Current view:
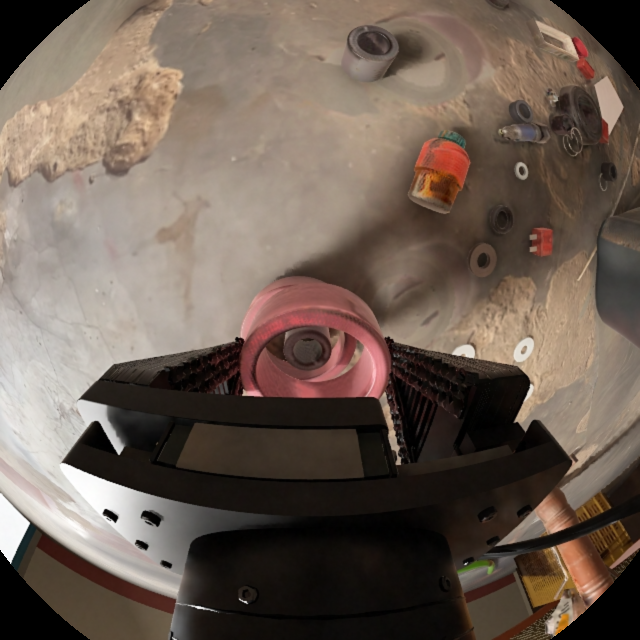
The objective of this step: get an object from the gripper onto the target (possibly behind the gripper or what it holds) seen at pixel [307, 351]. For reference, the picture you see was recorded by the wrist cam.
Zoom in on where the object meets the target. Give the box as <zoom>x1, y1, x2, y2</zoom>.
<zoom>230, 240, 420, 430</zoom>
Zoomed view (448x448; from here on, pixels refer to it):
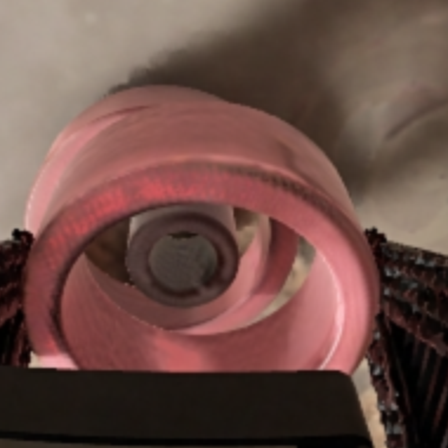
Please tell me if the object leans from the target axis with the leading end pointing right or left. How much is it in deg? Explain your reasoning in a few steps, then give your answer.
Leading end at (200, 243)
20 mm back along its center line: (200, 298)
If it were straight, that would be at (202, 291)
The difference has a component of 2.5 px left
At about 4.99 px/mm, that's 2.5 / 4.99 = 0.5 mm
Its tail end leans asin(0.5 / 20) = 1° that way, so its leading end points right
Final answer: right, 1°
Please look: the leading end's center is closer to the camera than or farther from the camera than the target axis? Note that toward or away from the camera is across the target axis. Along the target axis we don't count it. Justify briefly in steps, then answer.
Leading end at (200, 243), target at (183, 263)
Gap along the axis ≈ 8.1 mm
Pushed straight on, it lands at (199, 227)
Its miss has a component of 35.1 px closer to the camera
Scale that way ≈ 3.61 px/mm
Offset = 35.1 / 3.61 = 9.7 mm
Final answer: closer
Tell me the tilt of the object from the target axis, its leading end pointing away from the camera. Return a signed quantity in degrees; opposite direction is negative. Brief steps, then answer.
Leading end at (200, 243)
20 mm back along its center line: (200, 298)
If it were straight, that would be at (202, 291)
The difference has a component of 6.7 px farther from the camera
At about 4.14 px/mm, that's 6.7 / 4.14 = 1.6 mm
Its tail end leans asin(1.6 / 20) = 5° that way, so its leading end points closer to the camera
Final answer: -5
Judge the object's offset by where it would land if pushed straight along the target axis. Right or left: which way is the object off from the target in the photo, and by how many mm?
Right, 4.1 mm
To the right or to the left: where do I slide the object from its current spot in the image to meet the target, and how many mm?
To the left, 4.1 mm
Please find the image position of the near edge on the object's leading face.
(196, 98)
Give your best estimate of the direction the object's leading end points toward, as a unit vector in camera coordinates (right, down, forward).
[-0.02, -0.48, 0.88]
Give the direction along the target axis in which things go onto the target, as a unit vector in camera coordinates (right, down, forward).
[-0.05, -0.40, 0.91]
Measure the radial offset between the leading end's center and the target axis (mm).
10.5 mm
